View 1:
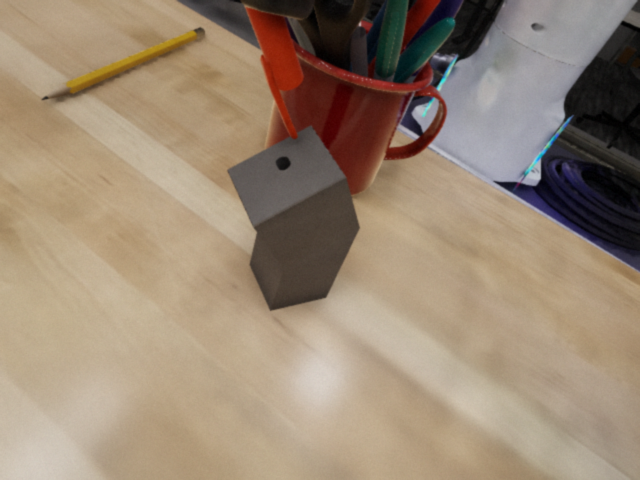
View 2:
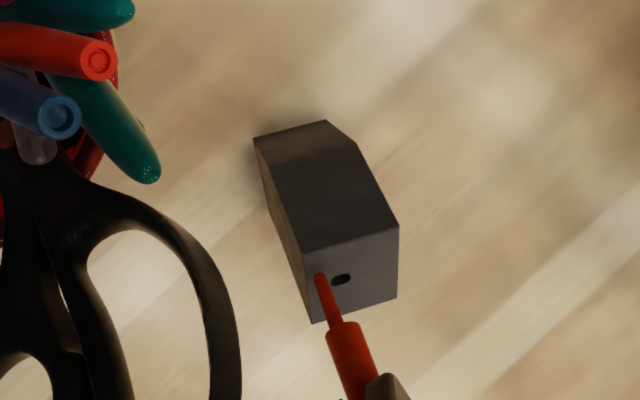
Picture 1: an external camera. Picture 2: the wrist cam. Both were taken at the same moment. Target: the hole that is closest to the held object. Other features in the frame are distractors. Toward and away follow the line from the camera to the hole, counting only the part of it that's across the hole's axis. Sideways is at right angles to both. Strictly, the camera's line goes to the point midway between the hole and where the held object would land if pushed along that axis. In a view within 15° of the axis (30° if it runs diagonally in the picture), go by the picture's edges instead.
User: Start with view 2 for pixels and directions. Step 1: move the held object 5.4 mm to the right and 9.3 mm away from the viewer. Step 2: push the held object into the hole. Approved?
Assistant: Yes. It's already straight, so go ahead.
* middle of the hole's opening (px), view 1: (283, 163)
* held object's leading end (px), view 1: (294, 137)
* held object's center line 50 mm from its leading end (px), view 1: (240, 5)
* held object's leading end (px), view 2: (317, 274)
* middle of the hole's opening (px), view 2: (340, 279)
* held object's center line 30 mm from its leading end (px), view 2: (352, 366)
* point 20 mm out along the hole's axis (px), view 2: (364, 336)
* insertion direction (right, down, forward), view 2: [-0.31, -0.70, 0.64]
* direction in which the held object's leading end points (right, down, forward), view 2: [-0.29, -0.71, 0.65]
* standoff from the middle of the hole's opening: 1.6 mm
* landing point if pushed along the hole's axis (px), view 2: (316, 269)
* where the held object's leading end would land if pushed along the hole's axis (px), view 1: (295, 140)
